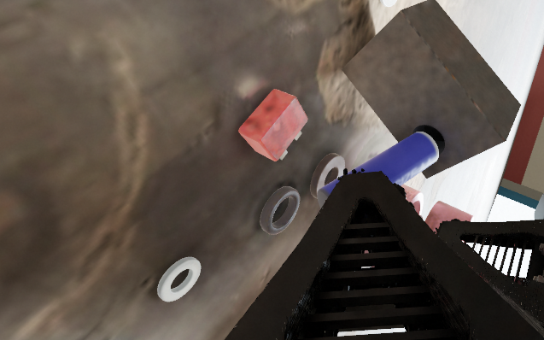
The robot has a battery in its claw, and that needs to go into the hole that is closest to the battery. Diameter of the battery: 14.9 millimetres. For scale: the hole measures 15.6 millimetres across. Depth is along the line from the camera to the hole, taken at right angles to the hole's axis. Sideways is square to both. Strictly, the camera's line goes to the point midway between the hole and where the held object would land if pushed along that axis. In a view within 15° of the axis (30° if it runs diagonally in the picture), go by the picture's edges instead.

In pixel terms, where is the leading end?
(428, 145)

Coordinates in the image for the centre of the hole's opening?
(427, 140)

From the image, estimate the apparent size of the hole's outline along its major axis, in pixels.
36 px

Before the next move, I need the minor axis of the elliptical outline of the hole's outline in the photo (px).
28 px

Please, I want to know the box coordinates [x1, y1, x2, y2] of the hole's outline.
[411, 125, 444, 156]

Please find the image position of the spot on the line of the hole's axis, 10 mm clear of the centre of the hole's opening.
(418, 152)

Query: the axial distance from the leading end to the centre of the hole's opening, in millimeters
2.4 mm

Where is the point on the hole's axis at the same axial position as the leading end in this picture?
(425, 143)

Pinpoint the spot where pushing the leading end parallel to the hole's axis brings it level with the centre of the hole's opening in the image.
(430, 142)

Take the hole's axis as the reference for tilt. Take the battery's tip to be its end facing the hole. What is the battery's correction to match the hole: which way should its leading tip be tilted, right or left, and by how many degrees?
Left, 15 degrees

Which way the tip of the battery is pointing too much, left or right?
It points too much to the right.

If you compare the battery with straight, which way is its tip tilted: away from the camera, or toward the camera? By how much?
Toward the camera, 12 degrees

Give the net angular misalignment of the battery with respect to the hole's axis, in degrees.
19°
